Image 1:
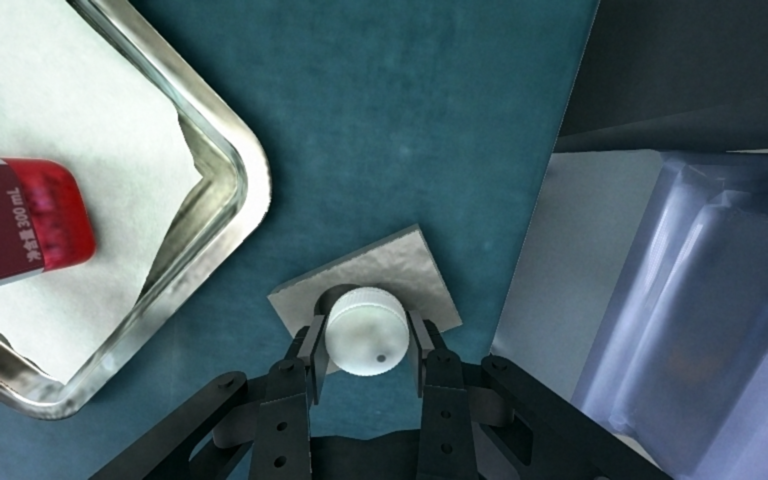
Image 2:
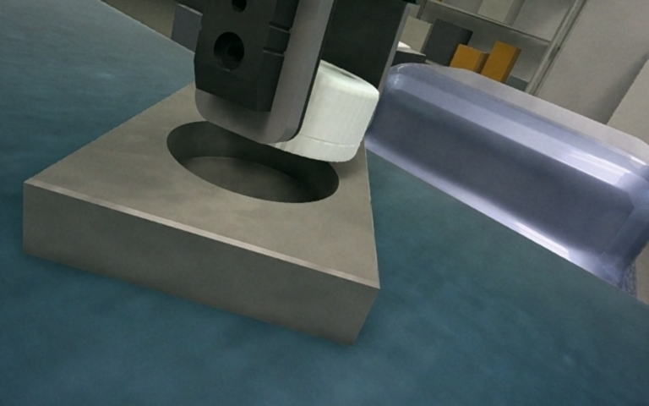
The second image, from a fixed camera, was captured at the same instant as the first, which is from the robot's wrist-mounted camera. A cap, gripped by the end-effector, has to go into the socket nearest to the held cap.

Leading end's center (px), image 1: (367, 320)
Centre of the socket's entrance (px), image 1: (350, 317)
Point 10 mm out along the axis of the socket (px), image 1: (346, 328)
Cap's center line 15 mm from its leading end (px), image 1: (367, 338)
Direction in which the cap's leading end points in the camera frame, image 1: [-0.05, -0.28, 0.96]
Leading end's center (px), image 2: (281, 126)
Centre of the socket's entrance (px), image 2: (257, 156)
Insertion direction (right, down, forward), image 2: [-0.31, 0.85, 0.44]
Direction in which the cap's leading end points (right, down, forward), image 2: [-0.37, 0.86, 0.35]
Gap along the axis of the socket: 6 mm
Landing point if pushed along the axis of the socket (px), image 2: (275, 146)
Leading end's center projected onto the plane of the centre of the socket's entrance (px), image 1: (368, 315)
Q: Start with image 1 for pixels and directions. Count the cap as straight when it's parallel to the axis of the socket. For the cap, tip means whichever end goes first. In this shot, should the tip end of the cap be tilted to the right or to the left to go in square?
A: It should be tilted to the right.
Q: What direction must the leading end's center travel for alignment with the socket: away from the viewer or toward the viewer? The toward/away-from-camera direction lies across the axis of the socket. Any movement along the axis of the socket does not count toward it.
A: Away
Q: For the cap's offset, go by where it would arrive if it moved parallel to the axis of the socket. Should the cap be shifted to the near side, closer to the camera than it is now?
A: No
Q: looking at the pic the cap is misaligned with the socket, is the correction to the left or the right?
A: to the left
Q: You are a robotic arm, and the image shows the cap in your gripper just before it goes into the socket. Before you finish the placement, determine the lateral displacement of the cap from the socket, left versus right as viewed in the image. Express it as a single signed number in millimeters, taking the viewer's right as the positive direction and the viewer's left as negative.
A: +10 mm
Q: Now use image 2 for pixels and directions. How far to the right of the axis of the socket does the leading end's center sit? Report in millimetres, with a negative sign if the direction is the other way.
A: 4
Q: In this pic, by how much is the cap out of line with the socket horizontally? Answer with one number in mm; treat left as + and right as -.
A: -4 mm
